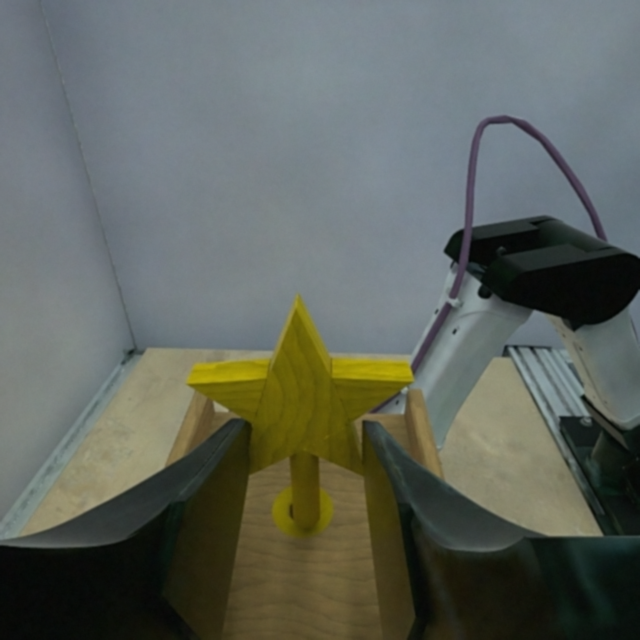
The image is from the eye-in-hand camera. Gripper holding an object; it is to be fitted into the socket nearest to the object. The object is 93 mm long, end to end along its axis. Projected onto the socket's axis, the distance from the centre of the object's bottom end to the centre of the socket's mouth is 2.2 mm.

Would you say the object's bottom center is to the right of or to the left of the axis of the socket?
Right
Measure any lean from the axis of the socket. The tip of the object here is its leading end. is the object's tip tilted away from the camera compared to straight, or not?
no
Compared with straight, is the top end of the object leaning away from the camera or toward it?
Away
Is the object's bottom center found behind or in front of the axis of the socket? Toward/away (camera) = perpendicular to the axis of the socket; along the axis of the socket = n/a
In front
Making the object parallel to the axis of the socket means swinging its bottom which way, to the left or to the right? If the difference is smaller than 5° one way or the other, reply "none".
none
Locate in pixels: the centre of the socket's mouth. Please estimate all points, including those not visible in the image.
x=302, y=509
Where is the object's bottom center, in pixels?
x=307, y=519
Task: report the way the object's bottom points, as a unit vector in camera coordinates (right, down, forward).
[0.02, 0.88, 0.47]
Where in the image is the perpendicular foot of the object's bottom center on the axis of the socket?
x=302, y=505
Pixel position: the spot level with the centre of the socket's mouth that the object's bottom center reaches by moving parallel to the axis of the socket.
x=307, y=522
